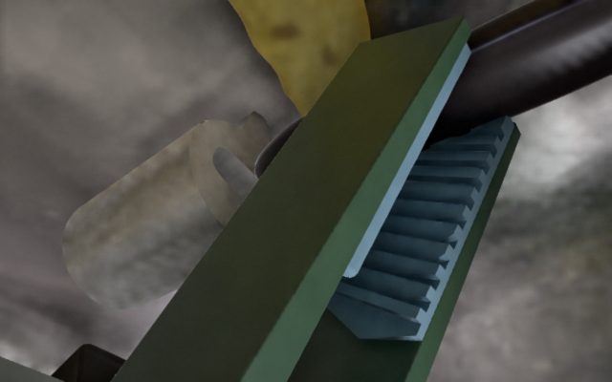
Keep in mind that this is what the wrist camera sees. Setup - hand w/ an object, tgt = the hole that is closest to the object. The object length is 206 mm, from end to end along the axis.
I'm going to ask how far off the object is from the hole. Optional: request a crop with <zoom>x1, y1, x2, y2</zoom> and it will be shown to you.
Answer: <zoom>70, 0, 450, 380</zoom>
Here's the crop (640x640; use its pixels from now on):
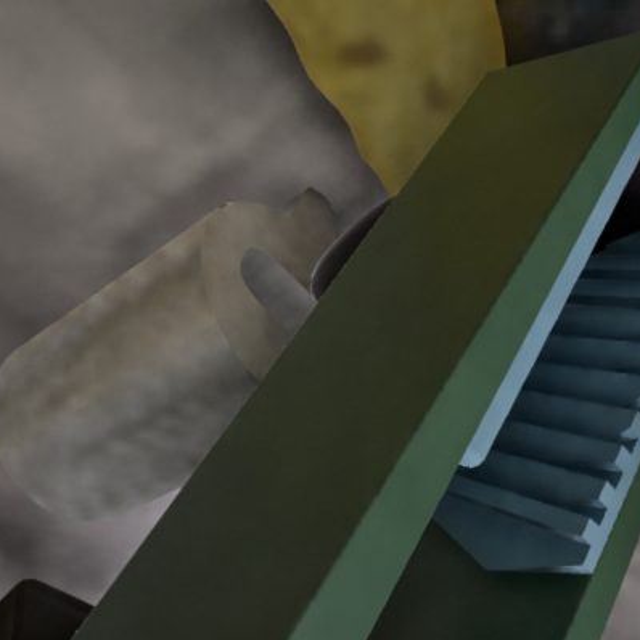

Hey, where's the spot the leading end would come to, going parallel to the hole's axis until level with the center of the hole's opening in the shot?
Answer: [312, 306]

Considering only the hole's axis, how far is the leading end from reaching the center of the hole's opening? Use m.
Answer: 0.0024 m

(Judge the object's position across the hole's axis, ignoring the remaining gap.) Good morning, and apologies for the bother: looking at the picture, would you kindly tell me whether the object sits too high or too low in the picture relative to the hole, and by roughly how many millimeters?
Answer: Too low, by 1.8 mm

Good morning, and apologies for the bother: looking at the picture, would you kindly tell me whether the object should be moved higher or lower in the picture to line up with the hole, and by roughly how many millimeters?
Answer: Higher, by 1.8 mm

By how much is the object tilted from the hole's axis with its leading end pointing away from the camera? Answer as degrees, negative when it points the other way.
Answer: 5

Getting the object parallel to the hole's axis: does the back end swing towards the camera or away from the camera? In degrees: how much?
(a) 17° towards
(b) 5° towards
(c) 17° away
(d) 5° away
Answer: d

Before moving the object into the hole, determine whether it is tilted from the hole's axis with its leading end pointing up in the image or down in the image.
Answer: Up

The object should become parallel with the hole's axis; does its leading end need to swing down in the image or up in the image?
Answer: Down

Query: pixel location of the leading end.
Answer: [323, 300]

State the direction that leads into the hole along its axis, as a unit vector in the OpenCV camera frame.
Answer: [-0.79, 0.41, 0.45]

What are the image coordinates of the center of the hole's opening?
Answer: [292, 304]

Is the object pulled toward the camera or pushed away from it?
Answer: pushed

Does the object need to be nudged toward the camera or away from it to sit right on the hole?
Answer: Toward it
